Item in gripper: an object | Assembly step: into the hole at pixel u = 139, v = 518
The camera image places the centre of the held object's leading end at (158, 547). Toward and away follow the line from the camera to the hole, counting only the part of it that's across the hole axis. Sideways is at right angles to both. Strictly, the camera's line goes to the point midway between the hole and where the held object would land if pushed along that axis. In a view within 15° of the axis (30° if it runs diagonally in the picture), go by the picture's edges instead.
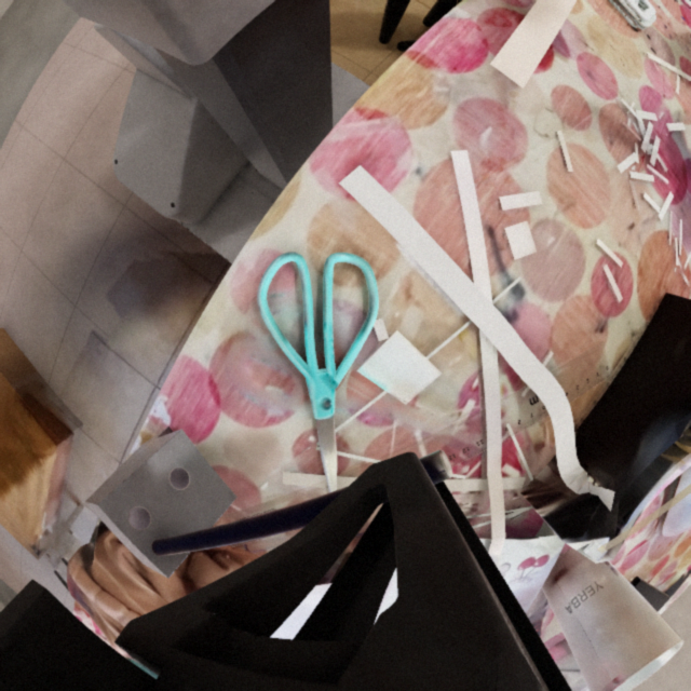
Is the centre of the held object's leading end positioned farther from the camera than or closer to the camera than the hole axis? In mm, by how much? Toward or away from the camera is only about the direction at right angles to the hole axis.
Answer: Farther, 11 mm
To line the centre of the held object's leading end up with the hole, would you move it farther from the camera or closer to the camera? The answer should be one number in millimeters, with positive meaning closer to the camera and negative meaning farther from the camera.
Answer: +11
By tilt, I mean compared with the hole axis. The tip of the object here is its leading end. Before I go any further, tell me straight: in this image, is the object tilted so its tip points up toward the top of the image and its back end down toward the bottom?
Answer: No
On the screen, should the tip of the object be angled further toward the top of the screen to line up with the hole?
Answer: Yes
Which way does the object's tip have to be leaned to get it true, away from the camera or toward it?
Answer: Away
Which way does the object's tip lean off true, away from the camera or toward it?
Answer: Toward
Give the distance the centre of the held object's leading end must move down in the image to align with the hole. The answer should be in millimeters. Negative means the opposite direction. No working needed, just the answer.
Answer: -11
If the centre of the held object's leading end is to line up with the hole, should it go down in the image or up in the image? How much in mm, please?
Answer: Up, 11 mm
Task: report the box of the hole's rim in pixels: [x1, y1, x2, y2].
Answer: [129, 507, 150, 529]
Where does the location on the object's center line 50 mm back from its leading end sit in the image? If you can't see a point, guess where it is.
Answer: (226, 534)
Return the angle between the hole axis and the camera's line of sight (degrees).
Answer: 16.9°
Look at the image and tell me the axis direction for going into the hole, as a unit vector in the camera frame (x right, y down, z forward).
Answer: [-0.75, 0.34, 0.56]
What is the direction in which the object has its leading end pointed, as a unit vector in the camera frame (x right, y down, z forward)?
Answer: [-0.84, 0.46, 0.30]
